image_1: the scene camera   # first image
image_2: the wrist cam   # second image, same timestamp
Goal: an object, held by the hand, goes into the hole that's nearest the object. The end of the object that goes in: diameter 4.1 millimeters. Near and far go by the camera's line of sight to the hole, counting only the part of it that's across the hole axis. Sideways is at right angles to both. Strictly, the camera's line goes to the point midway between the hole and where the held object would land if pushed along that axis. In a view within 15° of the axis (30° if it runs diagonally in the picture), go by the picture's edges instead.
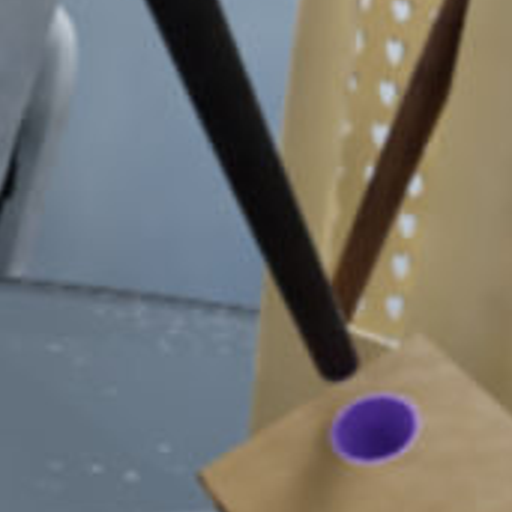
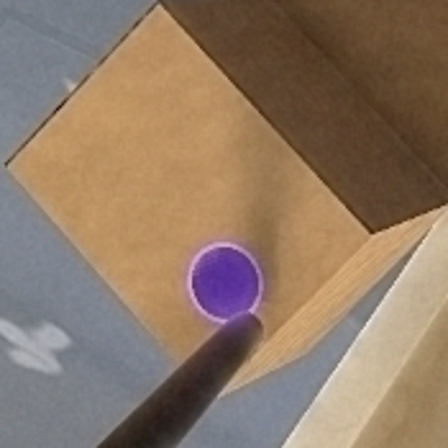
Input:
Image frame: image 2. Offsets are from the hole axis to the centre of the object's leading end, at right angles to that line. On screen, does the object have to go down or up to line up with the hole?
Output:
Up
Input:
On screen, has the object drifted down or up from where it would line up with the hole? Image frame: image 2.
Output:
Down
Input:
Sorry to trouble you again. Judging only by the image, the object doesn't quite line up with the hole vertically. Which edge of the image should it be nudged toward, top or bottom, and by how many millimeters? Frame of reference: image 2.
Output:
Top, 5 mm
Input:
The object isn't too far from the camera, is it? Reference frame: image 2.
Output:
No, it isn't.
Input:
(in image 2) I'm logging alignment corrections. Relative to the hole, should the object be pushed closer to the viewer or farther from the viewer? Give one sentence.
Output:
It should be pushed farther from the viewer.
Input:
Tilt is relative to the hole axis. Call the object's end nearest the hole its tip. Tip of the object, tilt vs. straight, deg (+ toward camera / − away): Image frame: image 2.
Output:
-4°
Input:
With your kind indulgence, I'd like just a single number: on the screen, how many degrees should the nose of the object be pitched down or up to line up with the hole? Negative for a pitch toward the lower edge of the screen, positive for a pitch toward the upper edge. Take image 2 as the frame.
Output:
-7°
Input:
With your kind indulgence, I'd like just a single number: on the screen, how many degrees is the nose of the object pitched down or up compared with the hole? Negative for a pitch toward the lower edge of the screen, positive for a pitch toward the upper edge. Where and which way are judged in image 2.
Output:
+7°
